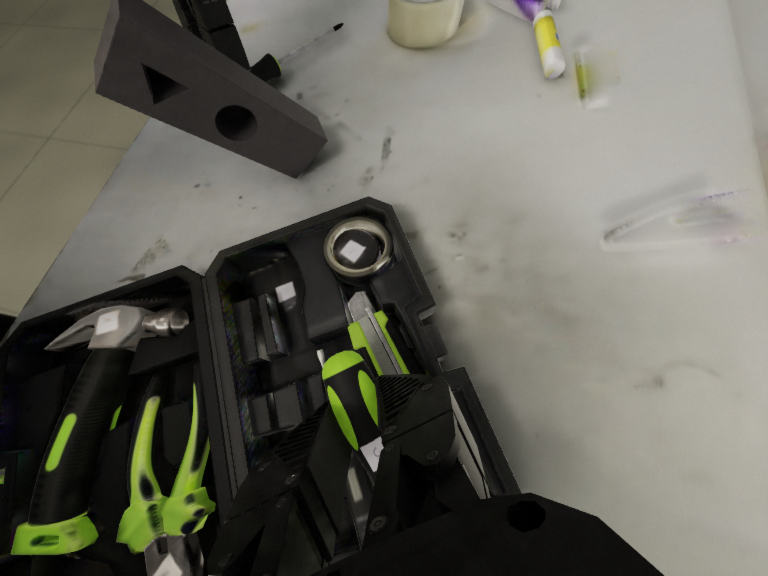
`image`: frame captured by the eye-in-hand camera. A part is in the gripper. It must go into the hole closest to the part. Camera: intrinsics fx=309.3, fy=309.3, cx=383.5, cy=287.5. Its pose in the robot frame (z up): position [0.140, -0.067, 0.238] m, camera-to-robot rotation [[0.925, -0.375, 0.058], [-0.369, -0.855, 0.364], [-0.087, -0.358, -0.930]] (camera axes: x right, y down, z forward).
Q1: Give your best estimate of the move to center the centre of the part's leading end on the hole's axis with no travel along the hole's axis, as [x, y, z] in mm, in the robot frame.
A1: [-16.0, 0.0, 0.9]
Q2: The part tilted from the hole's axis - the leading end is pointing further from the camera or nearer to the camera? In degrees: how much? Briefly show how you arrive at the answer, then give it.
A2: If it were straight, the part would be seen about 77° from end-on
It's seen about 87° from end-on
Its back end leans 87 - 77 = 10° further from the camera, so its leading end points nearer to the camera
=> Nearer, 10°
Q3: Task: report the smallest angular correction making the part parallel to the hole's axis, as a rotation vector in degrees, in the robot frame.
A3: [-11, 0, -3]
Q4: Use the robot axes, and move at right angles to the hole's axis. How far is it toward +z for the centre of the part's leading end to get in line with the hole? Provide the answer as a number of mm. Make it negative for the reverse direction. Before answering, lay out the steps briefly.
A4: Move to the right ≈ -15.8 mm, along [0.98, 0.00, -0.21]
Move further from the camera ≈ 2.5 mm, along [-0.21, 0.00, -0.98]
z: -15.8 × -0.21 + 2.5 × -0.98 = 0.9 mm
=> 0.9
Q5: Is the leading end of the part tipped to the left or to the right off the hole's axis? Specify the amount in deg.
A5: Left, 5°
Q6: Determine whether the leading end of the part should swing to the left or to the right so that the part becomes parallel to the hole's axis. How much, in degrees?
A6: Right, 5°
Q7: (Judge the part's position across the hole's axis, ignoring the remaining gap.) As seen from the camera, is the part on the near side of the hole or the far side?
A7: near
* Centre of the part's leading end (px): (336, 353)
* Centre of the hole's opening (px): (237, 124)
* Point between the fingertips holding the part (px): (363, 411)
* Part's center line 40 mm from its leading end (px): (367, 424)
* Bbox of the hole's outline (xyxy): [215, 105, 257, 141]
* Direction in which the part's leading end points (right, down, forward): [-0.43, -0.89, 0.17]
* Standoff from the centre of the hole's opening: 194.8 mm
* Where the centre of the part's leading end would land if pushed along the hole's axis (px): (257, 117)
